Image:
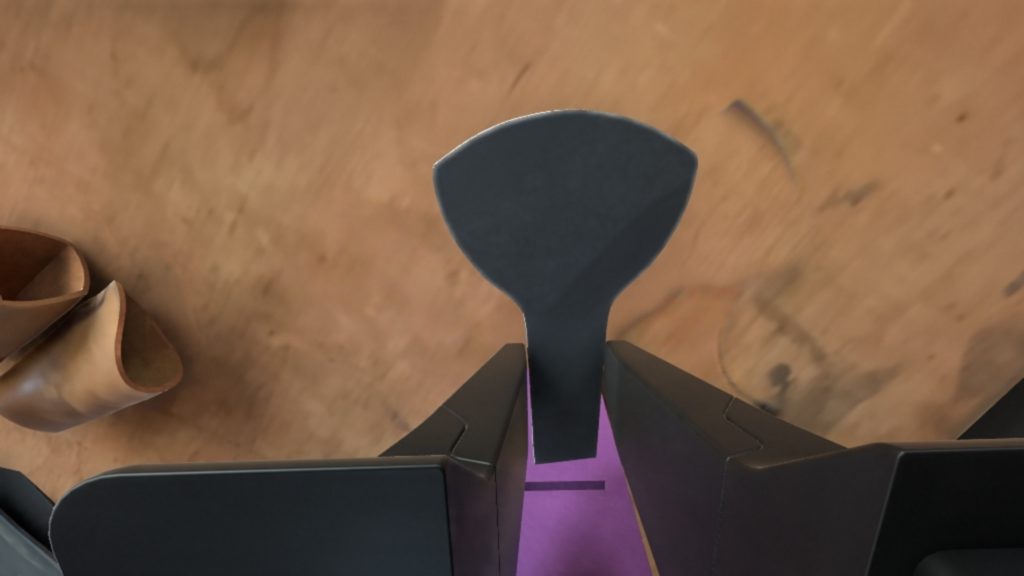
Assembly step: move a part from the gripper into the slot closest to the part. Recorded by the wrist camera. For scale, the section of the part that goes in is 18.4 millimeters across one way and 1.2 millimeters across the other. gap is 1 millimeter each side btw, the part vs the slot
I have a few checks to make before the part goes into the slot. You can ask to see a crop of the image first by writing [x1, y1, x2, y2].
[310, 76, 810, 576]
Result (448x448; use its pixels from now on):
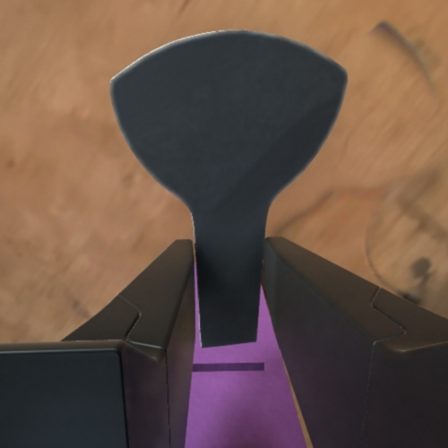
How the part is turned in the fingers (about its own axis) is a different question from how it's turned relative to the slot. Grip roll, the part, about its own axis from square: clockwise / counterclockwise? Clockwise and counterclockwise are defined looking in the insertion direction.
Counterclockwise
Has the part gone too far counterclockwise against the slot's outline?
Yes
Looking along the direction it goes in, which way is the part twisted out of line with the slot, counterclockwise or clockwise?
It's twisted 8° counterclockwise out of line.
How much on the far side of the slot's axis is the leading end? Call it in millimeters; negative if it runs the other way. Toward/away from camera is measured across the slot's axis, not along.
-6.3
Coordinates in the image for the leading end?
(228, 343)
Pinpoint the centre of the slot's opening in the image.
(227, 367)
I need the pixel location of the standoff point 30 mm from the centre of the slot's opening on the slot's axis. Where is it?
(227, 267)
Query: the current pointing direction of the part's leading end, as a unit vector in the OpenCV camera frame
[0.03, 0.94, 0.34]
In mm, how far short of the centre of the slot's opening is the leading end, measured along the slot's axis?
12.3 mm
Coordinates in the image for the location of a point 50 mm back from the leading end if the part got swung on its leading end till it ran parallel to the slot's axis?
(229, 145)
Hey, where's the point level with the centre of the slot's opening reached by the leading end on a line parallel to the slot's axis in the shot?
(228, 384)
